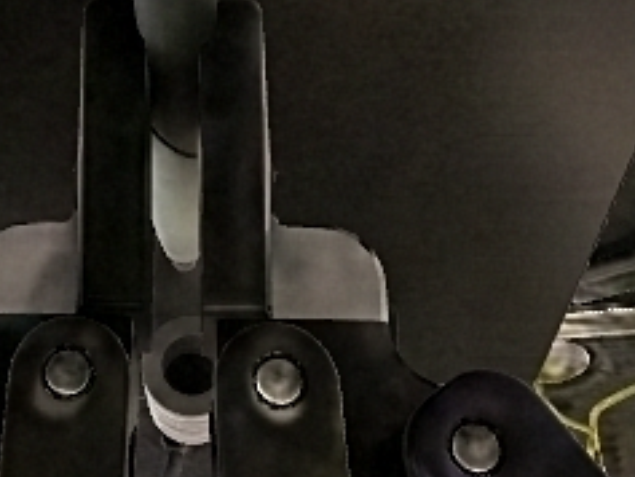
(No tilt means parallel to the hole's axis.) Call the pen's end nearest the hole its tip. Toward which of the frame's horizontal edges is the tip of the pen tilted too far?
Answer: Toward the bottom edge
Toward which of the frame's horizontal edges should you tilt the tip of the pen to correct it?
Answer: Toward the top edge
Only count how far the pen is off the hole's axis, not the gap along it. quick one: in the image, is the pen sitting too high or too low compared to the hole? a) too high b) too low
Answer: a
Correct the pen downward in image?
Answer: Yes
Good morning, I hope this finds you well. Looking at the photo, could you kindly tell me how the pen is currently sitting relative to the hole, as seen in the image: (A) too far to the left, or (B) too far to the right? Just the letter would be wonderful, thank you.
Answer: A
